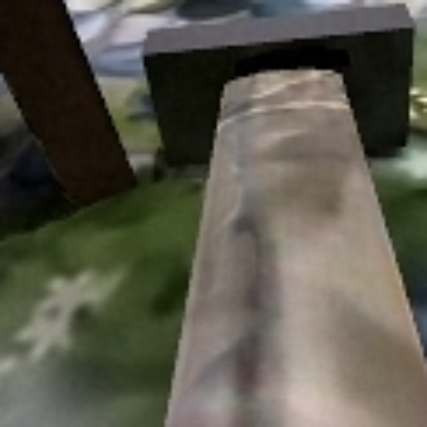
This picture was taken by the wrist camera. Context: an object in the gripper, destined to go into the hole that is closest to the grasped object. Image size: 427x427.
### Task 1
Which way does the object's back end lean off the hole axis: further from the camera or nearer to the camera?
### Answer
nearer
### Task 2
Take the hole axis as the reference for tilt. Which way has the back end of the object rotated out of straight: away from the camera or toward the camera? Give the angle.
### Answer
Toward the camera, 11.1°
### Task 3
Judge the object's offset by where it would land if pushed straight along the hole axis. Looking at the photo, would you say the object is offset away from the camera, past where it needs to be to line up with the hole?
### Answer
Yes
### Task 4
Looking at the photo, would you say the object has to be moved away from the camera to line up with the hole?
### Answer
No
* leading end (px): (282, 81)
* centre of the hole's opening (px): (292, 60)
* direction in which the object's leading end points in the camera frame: [0.03, -0.53, 0.85]
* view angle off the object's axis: 17.2 degrees
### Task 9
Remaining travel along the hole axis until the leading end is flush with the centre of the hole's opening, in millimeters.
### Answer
Hard to tell from this far: about 0 to 28 mm. A closer look would settle it.
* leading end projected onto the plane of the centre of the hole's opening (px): (281, 71)
